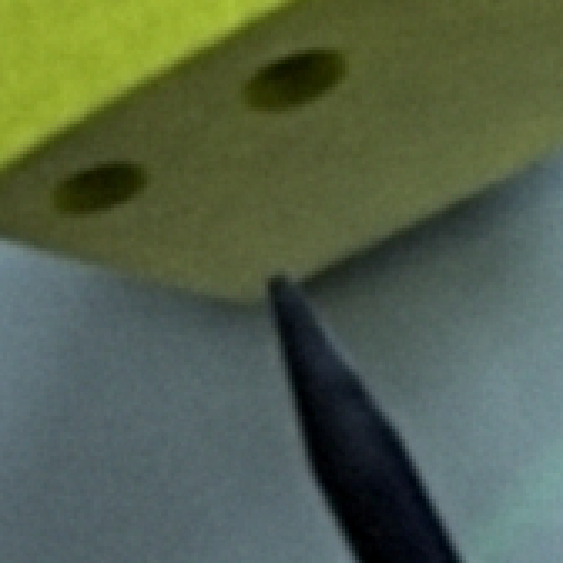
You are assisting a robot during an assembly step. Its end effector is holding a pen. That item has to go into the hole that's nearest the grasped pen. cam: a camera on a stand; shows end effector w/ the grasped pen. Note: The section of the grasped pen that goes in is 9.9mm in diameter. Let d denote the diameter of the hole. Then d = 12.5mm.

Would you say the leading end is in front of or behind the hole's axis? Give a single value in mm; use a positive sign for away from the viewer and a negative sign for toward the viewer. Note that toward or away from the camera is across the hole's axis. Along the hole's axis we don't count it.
-0.8
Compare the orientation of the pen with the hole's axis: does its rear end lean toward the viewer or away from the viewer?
away
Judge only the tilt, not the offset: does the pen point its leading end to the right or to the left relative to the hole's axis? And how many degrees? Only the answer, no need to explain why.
1 degree left
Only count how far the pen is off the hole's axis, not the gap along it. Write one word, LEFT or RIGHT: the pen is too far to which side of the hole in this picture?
LEFT
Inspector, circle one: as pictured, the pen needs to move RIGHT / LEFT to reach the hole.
Right
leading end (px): x=275, y=275
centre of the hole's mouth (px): x=295, y=81
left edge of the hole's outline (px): x=239, y=102
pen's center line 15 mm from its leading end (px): x=337, y=415
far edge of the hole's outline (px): x=301, y=105
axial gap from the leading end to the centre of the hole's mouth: 19.3 mm
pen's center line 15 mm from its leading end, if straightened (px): x=332, y=417
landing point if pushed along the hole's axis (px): x=215, y=107
